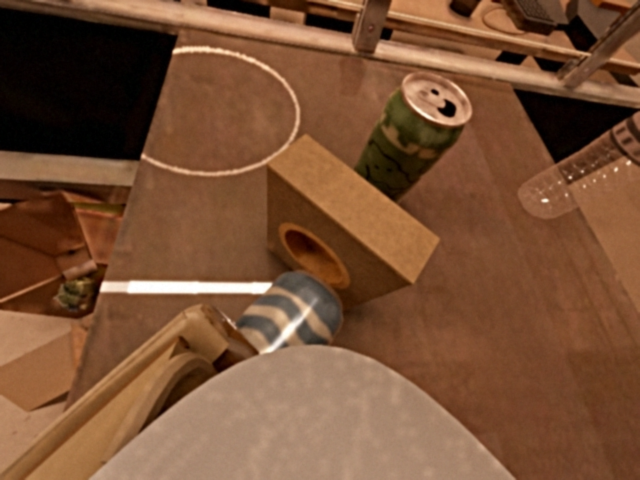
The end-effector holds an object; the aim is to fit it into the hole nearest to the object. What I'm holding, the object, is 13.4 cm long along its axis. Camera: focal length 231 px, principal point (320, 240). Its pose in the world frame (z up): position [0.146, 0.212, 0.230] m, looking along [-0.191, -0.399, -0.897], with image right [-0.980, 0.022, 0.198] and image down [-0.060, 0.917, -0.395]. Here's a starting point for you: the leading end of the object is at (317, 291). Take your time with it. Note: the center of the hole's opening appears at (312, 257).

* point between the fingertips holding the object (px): (244, 374)
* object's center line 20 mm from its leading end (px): (299, 314)
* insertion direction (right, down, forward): [0.62, -0.66, 0.43]
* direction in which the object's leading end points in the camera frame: [0.58, -0.61, 0.55]
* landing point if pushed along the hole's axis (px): (331, 274)
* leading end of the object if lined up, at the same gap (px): (297, 274)

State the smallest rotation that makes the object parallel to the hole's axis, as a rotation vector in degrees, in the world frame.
[-6, 5, -1]

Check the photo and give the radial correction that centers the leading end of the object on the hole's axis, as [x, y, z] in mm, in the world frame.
[14.2, -12.0, 0.5]

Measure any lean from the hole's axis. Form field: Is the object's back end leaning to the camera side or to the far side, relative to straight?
The back end leans 8° to the camera side.

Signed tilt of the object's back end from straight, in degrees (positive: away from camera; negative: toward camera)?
-8°
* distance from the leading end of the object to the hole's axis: 19 mm
